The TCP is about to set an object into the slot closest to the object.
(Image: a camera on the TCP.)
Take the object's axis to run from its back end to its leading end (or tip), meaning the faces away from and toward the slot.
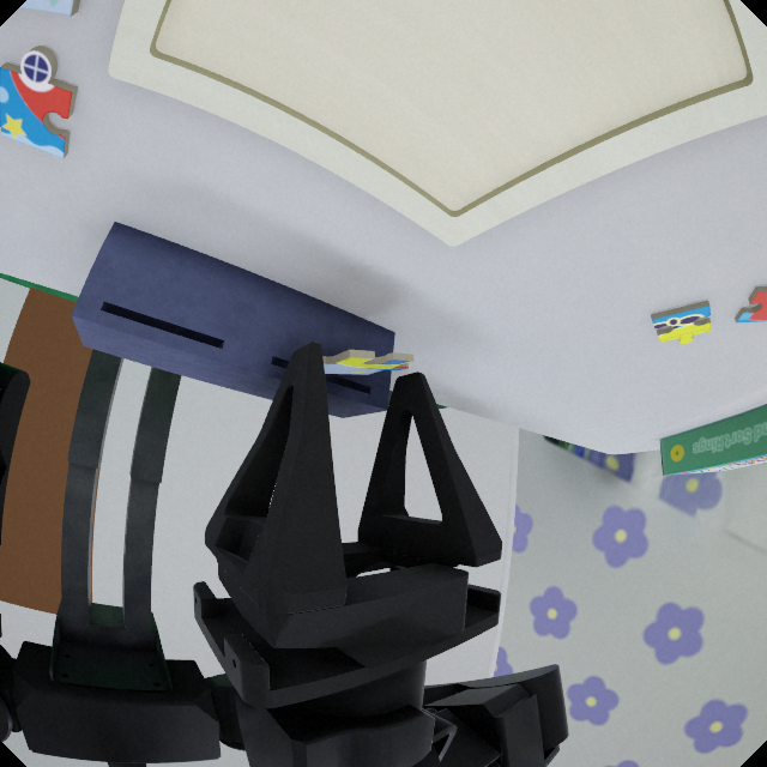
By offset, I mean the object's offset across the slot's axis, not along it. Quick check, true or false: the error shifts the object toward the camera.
False
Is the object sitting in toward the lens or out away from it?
out
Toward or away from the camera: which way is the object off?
Away from the camera
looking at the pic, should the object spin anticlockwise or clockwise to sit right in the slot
clockwise
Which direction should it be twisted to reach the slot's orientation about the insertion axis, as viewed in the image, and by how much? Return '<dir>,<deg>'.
clockwise,15
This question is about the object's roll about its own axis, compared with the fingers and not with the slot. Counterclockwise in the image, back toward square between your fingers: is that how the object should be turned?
No
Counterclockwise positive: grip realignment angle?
-11°
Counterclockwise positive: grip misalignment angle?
+11°
